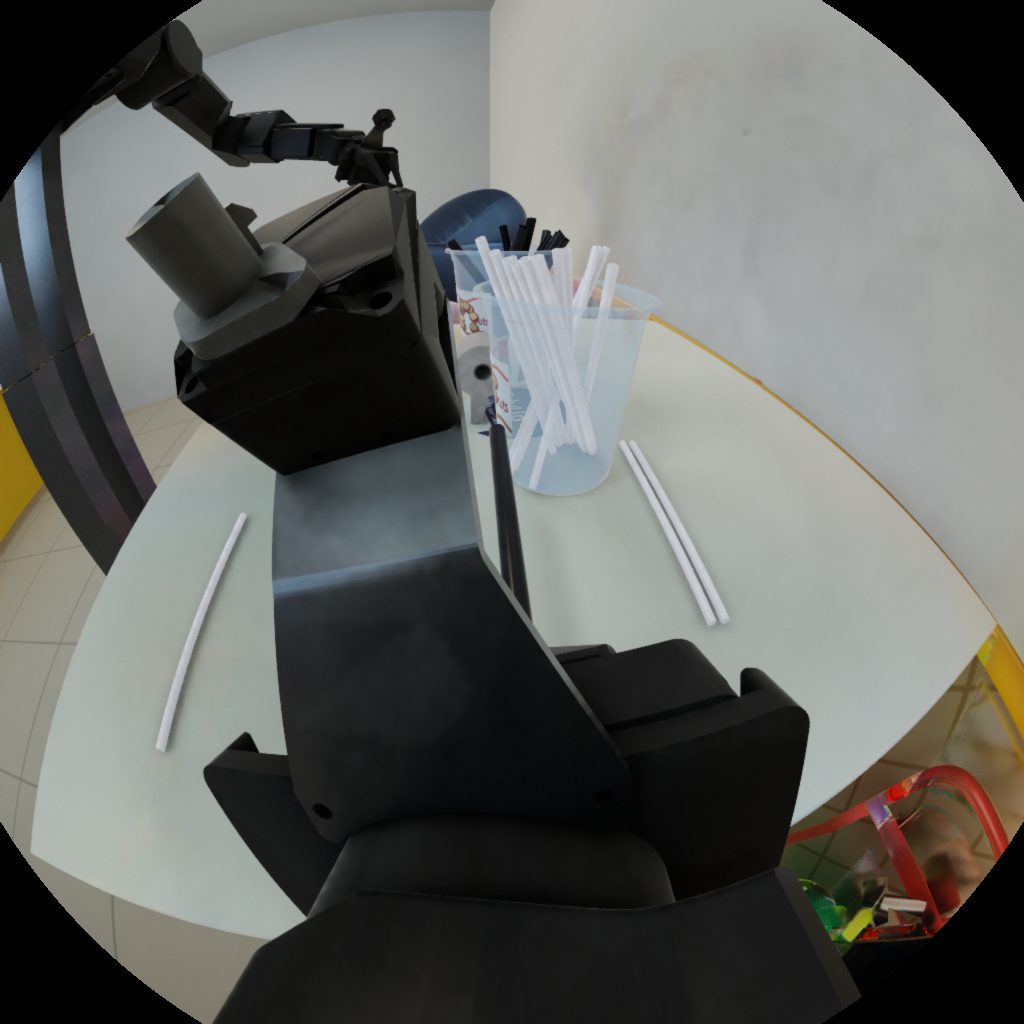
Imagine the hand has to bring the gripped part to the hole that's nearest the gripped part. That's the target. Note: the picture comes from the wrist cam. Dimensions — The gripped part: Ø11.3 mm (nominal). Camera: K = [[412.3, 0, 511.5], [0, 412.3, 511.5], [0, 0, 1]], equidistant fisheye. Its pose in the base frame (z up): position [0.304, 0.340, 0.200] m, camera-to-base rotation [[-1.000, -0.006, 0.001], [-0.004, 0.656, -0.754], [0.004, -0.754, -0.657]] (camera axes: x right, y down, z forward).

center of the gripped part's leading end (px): [497, 430]
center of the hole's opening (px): [482, 372]
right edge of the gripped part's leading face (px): [505, 430]
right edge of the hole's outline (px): [490, 371]
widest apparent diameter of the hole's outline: 15 px
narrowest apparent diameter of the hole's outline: 14 px
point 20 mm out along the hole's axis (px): [483, 380]
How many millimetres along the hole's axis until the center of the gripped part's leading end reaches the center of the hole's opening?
Unclear from this far: probably 96 to 136 mm. A closer look would settle it.
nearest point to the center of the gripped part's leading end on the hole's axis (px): [488, 431]
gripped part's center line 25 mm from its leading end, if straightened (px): [499, 450]
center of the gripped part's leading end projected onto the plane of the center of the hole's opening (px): [488, 371]
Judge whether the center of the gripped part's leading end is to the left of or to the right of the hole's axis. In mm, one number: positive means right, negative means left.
5.9
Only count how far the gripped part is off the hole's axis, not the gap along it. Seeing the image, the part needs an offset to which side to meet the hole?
The left
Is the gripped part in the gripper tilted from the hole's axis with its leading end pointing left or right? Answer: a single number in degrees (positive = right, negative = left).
1
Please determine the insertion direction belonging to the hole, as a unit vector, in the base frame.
[0.10, -0.99, 0.00]
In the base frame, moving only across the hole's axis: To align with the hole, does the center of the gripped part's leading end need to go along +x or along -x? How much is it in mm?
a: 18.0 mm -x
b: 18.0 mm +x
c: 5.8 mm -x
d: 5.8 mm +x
d
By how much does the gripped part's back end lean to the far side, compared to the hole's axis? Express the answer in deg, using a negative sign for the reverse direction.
0
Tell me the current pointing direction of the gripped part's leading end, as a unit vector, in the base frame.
[0.09, -1.00, 0.00]
